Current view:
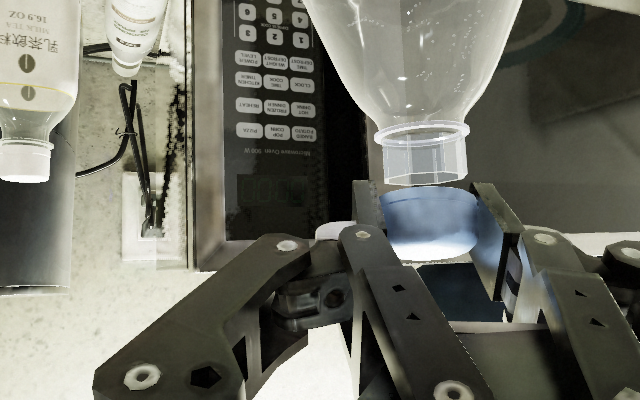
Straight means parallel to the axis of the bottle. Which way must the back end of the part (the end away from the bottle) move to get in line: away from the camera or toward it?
Away from the camera
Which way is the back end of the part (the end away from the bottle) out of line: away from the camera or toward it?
Toward it
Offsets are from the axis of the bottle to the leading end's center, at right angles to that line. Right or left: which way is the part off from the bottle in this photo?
It's off to the left.
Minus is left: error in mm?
-1 mm
